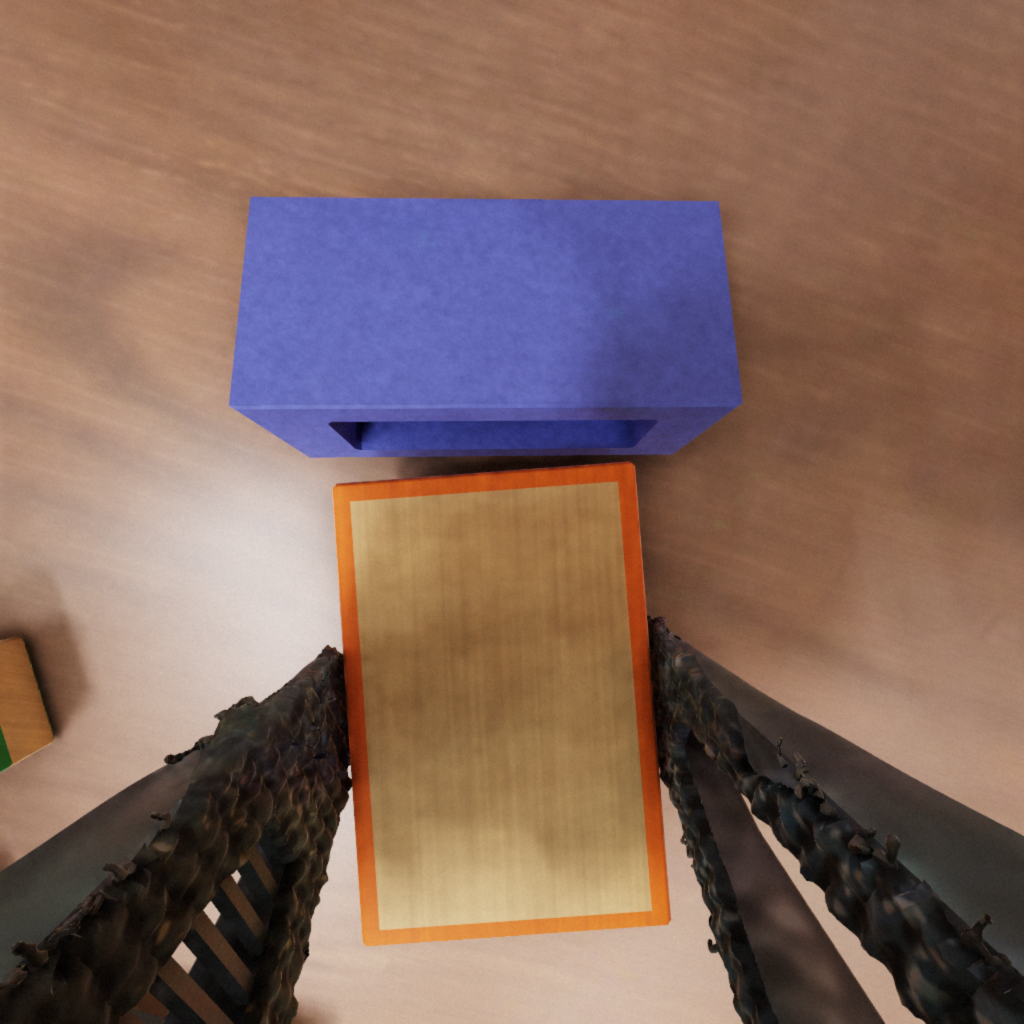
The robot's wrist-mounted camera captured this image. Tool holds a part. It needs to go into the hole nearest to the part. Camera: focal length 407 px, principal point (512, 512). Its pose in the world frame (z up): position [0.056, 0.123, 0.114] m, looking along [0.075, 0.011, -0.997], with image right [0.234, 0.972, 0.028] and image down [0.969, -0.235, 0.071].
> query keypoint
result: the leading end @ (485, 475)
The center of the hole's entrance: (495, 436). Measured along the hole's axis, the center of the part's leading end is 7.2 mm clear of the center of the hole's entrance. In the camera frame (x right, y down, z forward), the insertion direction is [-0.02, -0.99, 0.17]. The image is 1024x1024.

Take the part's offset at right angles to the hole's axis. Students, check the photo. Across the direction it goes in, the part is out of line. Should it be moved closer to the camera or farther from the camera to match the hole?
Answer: Closer
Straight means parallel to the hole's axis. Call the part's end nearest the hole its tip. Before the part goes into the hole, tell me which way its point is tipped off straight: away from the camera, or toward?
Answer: Toward
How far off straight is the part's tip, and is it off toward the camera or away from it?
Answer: 8.5°, toward the camera
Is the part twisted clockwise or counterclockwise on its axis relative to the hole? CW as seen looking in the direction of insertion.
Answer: Counterclockwise
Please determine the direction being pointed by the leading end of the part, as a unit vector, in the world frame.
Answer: [-0.98, 0.16, -0.09]
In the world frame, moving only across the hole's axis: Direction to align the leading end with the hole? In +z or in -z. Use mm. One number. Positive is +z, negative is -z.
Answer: 6
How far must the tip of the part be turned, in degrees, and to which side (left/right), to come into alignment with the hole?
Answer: 3.7 degrees, right
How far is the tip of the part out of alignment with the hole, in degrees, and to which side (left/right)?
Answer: 3.7 degrees, left
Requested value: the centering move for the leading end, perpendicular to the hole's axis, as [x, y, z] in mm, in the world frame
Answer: [-0.8, 2.8, 5.7]
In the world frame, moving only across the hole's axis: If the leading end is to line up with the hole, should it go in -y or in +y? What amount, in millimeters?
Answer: +y, 3 mm
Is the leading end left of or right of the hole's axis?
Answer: Left
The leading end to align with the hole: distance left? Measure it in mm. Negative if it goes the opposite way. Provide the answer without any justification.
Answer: -2
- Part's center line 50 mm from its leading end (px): (501, 698)
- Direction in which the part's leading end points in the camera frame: [-0.07, -1.00, 0.01]
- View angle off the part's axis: 83.8°
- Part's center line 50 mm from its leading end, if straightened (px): (486, 712)
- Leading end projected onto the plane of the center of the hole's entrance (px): (484, 445)
